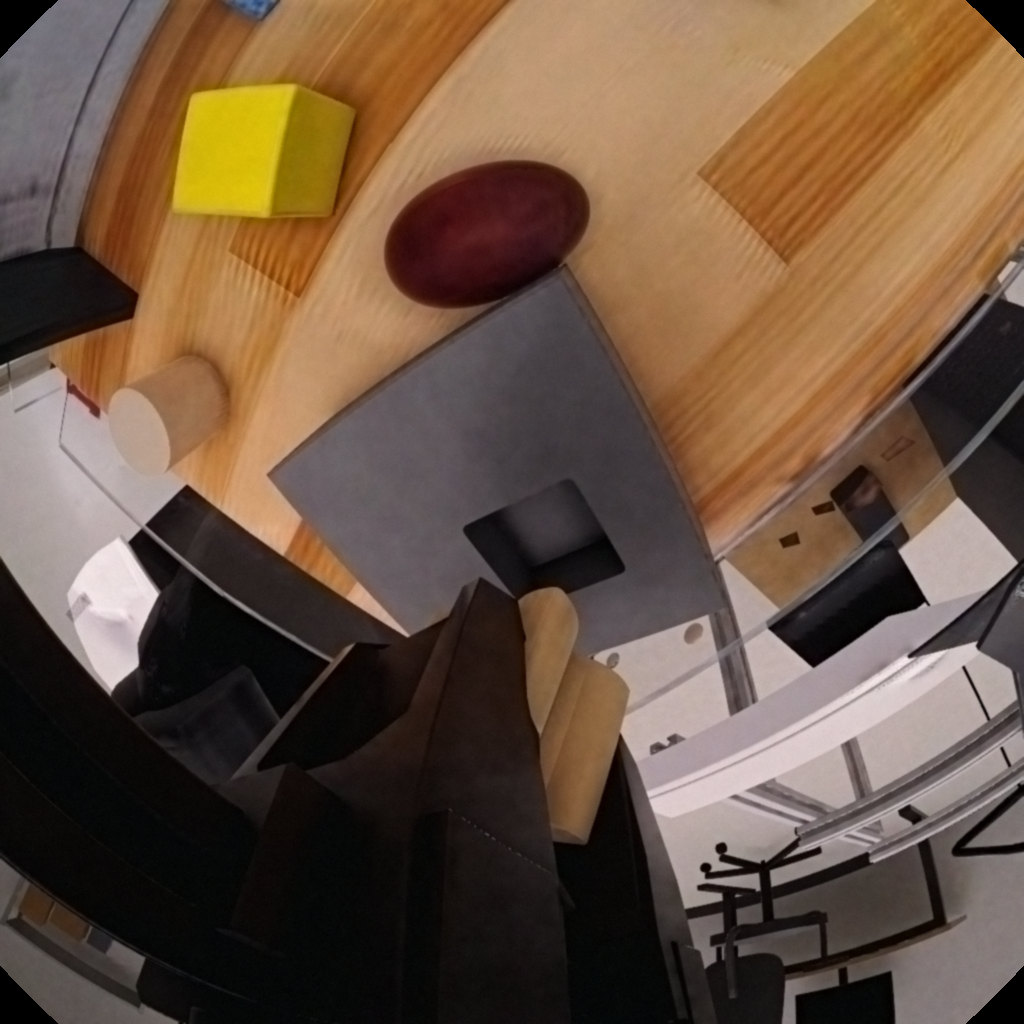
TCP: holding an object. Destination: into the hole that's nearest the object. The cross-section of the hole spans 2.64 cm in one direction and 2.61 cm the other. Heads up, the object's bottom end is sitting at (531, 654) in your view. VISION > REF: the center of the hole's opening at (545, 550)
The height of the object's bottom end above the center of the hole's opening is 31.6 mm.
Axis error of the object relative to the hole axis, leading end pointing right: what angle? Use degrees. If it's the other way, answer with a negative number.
+12
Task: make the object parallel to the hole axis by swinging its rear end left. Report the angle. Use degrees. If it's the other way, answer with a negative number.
-12
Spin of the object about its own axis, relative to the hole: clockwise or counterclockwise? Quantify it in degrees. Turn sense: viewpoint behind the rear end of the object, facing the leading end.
Counterclockwise, 1 deg
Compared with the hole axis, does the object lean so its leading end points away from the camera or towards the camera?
Towards
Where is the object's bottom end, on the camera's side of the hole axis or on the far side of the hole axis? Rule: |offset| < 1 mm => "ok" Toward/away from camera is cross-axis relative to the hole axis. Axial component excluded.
Camera's side
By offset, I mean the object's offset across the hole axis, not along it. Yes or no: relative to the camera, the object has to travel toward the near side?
No
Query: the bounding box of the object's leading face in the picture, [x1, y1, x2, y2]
[430, 583, 634, 702]
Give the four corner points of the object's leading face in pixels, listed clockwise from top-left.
(430, 611), (560, 583), (634, 692), (510, 702)
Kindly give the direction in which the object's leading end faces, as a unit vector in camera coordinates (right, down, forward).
[0.34, -0.56, 0.75]
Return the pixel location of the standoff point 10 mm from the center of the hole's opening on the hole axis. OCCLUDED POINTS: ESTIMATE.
(540, 581)
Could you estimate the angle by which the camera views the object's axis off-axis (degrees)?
56 deg
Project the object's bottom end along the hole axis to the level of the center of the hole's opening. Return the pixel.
(547, 534)
